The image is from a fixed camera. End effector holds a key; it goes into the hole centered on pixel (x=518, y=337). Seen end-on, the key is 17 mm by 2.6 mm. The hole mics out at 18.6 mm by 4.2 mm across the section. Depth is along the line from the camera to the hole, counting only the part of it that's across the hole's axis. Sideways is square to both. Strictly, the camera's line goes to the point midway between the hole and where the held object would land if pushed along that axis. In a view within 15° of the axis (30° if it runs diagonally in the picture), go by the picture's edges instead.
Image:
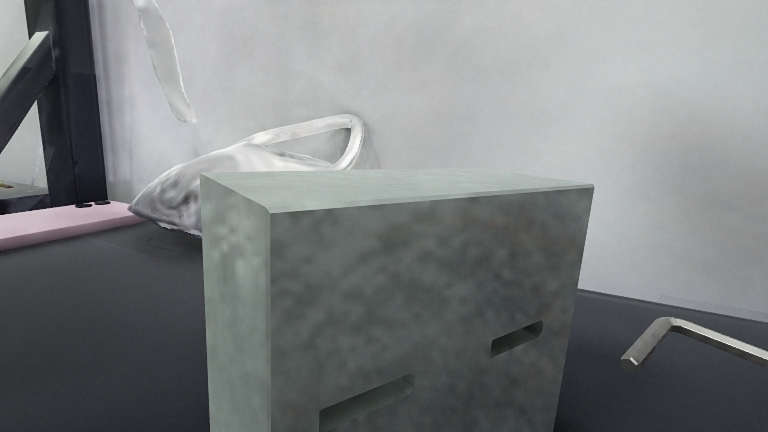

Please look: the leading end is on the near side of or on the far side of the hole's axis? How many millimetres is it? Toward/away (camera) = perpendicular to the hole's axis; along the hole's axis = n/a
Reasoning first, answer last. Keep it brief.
Leading end at (641, 337), hole at (518, 337)
Gap along the axis ≈ 24.4 mm
Pushed straight in, it lands at (511, 284)
Its miss has a component of 27.0 px to the near side
Scale that way ≈ 2.54 px/mm
Offset = 27.0 / 2.54 = 10.6 mm
Answer: Near side, 10.6 mm

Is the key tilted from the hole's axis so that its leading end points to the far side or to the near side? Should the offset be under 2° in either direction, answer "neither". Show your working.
Leading end at (641, 337)
10 mm back along its center line: (720, 371)
If it were straight, that would be at (720, 369)
The difference has a component of 1.4 px to the far side
At about 1.58 px/mm, that's 1.4 / 1.58 = 0.9 mm
Its back end leans asin(0.9 / 10) = 5° that way, so its leading end points to the near side
Answer: Near side

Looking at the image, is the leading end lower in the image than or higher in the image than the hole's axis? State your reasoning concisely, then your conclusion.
Leading end at (641, 337), hole at (518, 337)
Gap along the axis ≈ 24.4 mm
Pushed straight in, it lands at (511, 284)
Its miss has a component of 45.2 px toward the top of the picture
Scale that way ≈ 4.74 px/mm
Offset = 45.2 / 4.74 = 9.5 mm
Answer: Higher

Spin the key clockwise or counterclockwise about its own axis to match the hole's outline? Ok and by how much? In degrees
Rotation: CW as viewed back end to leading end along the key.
Clockwise, 9°
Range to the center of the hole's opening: 9.7 cm
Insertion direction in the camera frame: [-0.59, -0.21, 0.78]
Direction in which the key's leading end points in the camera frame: [-0.64, -0.26, 0.72]
